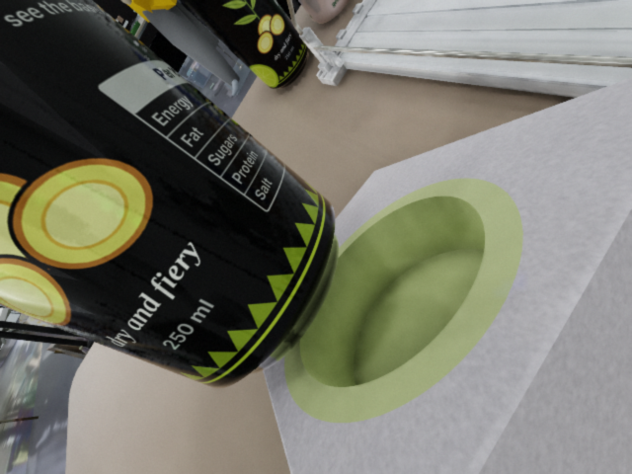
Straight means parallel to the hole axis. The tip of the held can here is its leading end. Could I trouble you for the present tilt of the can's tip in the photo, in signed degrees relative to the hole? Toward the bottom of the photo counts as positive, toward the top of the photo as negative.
-5°

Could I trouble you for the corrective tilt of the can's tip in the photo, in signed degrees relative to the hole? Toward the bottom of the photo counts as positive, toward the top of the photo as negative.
+5°

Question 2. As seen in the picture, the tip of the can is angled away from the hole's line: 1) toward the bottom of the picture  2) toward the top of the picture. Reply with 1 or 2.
2

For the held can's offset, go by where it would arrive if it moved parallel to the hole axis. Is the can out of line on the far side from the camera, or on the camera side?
On the far side from the camera, 12.3 mm.

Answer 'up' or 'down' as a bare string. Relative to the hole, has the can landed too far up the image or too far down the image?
down

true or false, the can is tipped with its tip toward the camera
false

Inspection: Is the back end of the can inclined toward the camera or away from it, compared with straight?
The back end is inclined 8° toward the camera.

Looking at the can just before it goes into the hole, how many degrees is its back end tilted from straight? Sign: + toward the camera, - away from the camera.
+8°
